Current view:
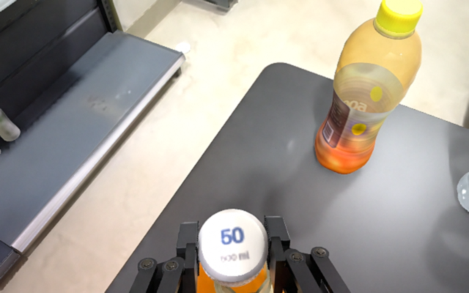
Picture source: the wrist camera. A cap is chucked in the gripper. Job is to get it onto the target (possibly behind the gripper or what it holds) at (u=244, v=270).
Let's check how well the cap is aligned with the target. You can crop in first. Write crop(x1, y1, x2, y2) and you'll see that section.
crop(170, 183, 280, 293)
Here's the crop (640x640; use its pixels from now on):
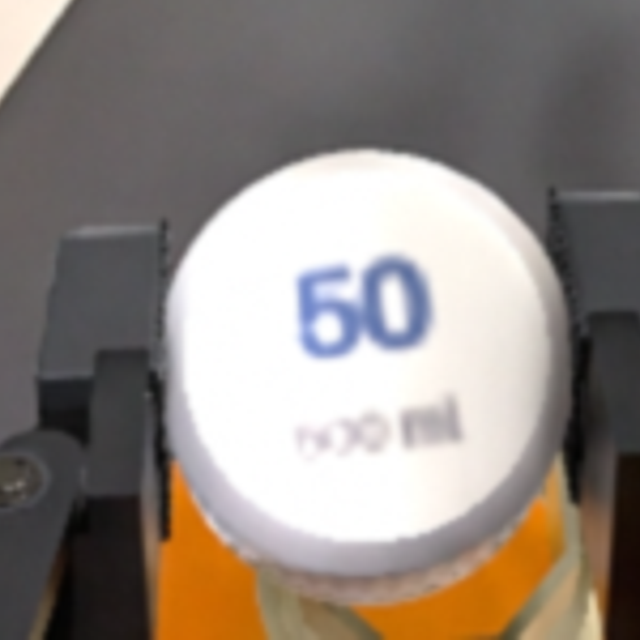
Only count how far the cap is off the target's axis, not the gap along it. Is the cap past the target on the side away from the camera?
Yes
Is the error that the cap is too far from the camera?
Yes
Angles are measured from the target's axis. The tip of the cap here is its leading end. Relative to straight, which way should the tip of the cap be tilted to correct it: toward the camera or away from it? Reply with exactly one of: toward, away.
toward
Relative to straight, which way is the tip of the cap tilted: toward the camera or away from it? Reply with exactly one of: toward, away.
away
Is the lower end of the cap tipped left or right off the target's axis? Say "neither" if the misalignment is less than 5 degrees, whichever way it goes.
neither
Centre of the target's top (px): [434, 506]
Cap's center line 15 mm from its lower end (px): [365, 364]
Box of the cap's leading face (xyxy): [172, 210, 558, 606]
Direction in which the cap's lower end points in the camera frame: [-0.01, 0.44, 0.90]
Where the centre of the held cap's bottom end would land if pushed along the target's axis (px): [368, 441]
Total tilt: 7 degrees
